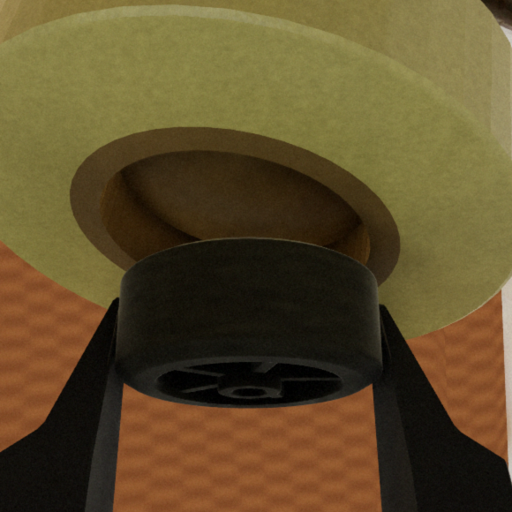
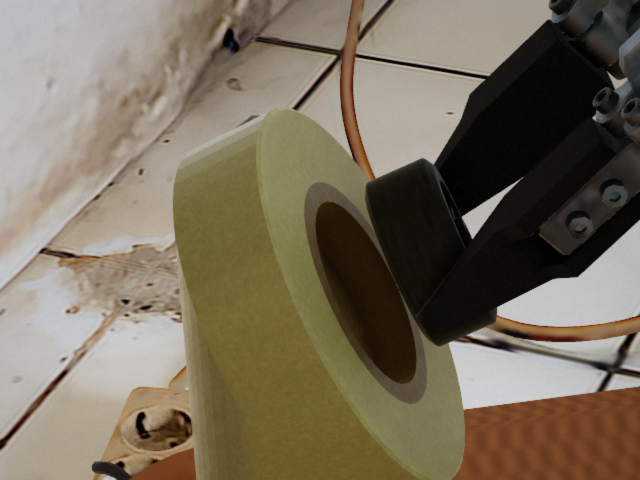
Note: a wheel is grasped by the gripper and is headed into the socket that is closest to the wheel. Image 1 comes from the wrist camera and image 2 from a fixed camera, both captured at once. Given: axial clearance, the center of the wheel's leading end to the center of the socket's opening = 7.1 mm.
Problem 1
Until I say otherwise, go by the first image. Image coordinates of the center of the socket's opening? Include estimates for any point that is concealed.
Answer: x=234, y=238
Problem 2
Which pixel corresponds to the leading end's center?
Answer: x=249, y=277
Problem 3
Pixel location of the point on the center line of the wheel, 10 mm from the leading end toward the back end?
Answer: x=249, y=336
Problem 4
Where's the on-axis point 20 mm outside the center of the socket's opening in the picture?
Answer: x=212, y=346
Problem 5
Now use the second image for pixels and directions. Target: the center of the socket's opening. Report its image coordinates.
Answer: x=367, y=292
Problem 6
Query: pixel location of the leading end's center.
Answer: x=393, y=269
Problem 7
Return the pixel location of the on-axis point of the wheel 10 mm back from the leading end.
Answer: x=433, y=251
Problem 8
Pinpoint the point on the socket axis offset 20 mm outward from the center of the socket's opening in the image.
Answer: x=443, y=256
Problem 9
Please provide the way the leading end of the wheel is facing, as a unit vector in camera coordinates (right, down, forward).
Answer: [-0.91, 0.40, 0.12]
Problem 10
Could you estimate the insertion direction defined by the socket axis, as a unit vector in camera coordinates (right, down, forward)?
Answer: [-0.86, 0.41, 0.32]
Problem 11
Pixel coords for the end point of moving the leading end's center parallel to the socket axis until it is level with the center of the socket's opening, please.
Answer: x=366, y=281
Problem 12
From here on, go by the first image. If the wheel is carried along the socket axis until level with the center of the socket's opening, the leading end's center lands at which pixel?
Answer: x=256, y=240
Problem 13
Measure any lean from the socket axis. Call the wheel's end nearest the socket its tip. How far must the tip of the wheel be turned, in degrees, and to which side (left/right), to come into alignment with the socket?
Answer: 10 degrees, right
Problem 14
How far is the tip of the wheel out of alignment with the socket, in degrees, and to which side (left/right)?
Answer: 10 degrees, left
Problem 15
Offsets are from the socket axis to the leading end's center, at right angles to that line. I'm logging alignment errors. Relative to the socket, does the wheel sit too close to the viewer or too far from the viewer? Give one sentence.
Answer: It sits too close to the viewer.
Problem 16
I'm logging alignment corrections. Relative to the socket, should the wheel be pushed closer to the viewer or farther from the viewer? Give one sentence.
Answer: It should be pushed farther from the viewer.
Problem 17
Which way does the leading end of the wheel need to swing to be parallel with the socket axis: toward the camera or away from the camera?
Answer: away
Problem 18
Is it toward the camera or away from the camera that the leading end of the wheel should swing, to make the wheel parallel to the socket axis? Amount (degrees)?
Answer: 6° away
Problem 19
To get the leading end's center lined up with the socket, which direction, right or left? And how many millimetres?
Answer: 3.7 mm left
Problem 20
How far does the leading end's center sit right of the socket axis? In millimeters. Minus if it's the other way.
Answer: 3.7
